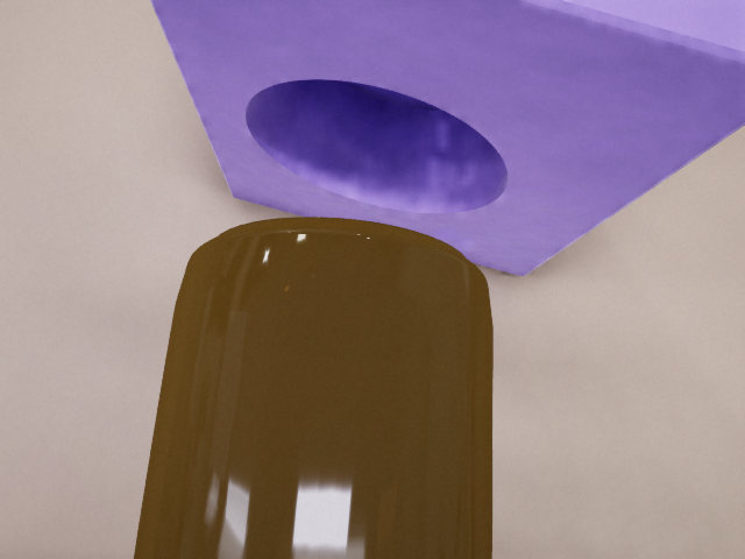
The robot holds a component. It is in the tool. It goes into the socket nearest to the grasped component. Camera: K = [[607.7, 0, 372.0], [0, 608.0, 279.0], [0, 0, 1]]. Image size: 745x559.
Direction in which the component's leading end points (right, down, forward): [0.07, -0.96, 0.28]

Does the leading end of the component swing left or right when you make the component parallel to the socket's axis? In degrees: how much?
10 degrees right

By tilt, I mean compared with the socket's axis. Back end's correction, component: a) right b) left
b
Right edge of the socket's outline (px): [501, 195]
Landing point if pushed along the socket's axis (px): [378, 131]

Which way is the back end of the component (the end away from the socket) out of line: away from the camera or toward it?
Toward it

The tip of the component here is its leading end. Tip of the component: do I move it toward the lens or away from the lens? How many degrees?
Toward the lens, 4°
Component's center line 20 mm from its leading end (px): [331, 377]
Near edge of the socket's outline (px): [394, 91]

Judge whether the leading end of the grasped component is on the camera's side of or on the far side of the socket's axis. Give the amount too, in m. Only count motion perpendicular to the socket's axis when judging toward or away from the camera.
0.012 m to the camera's side

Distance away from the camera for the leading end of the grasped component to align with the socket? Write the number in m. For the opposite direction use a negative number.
0.012
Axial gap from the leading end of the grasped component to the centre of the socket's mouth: 0.027 m
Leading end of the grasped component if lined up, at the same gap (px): [341, 280]
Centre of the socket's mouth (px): [375, 158]
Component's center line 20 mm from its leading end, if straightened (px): [309, 375]
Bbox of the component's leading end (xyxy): [202, 213, 477, 300]
